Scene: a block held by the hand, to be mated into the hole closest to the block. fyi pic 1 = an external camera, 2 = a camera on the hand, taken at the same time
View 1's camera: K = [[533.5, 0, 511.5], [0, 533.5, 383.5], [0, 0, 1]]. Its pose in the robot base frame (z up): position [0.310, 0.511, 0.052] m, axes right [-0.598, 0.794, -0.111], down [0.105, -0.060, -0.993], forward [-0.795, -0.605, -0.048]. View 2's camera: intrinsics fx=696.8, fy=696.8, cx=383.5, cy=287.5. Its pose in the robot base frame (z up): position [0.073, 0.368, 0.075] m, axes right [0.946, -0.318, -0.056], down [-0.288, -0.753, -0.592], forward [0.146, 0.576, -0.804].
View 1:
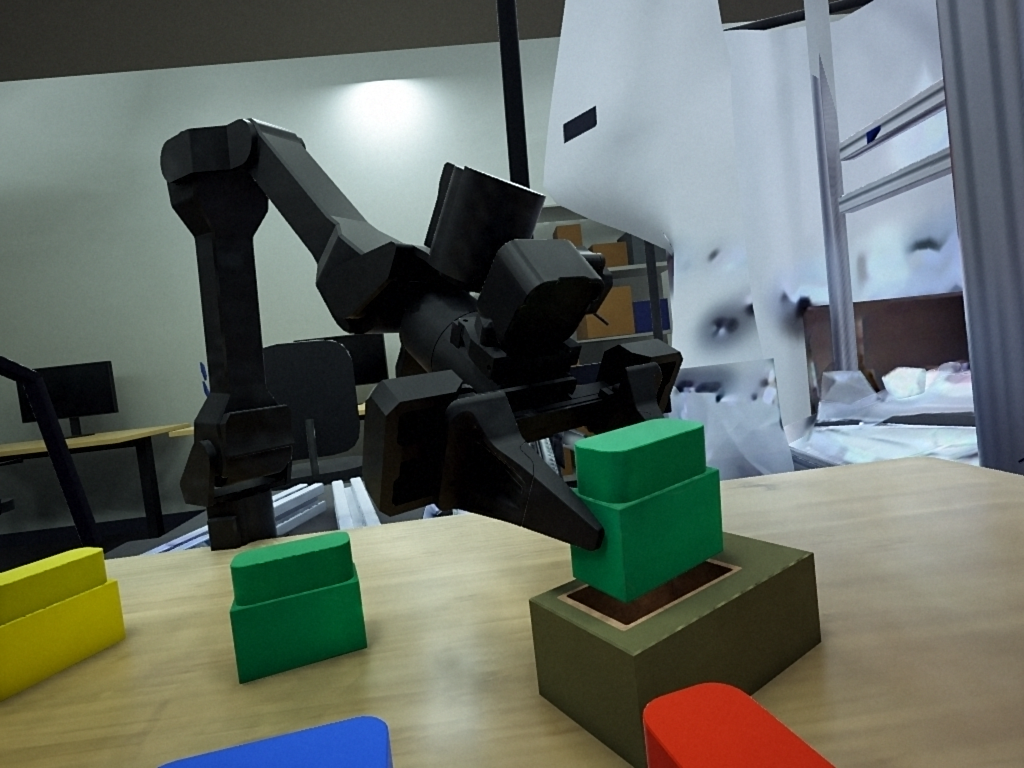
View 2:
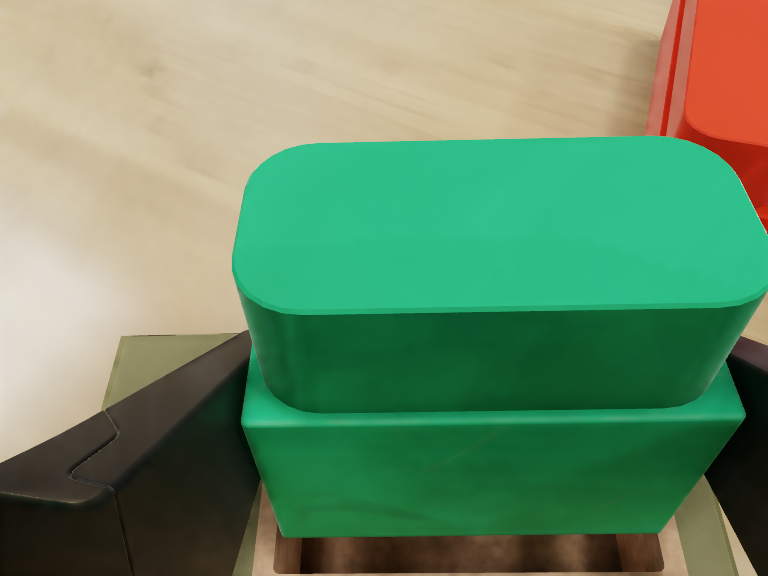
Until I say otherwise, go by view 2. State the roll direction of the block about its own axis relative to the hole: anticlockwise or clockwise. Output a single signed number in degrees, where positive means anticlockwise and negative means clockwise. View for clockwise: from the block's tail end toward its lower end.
1
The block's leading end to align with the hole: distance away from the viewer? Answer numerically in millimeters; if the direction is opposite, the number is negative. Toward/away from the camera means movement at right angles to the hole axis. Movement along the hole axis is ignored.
-1
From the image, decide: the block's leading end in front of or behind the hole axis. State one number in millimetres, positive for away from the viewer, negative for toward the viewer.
1
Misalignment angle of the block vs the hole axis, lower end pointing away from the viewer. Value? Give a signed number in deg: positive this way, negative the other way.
-4
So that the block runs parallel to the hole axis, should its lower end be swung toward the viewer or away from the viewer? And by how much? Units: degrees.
away, 4°
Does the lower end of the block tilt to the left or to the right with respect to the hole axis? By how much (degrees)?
left, 1°
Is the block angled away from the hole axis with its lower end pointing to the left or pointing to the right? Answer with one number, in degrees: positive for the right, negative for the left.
-1
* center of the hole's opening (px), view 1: (651, 582)
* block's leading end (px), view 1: (649, 563)
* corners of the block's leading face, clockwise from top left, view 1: (571, 576), (667, 531), (724, 550), (626, 604)
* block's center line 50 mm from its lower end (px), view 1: (641, 452)
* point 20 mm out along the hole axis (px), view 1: (646, 537)
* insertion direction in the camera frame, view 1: [0.11, 0.99, 0.05]
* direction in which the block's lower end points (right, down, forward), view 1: [0.10, 0.99, 0.12]
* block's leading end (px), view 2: (463, 449)
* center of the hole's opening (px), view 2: (460, 472)
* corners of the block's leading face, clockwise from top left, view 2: (295, 378), (621, 373), (663, 533), (280, 538)
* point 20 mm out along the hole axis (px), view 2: (464, 426)
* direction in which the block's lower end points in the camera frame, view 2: [0.02, 0.65, 0.76]
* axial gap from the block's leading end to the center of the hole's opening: 9 mm
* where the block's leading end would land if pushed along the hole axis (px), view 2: (462, 468)
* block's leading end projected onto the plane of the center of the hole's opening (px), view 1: (651, 583)
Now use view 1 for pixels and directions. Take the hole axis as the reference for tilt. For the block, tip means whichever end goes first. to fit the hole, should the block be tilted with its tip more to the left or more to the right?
right
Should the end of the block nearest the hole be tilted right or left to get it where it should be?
right
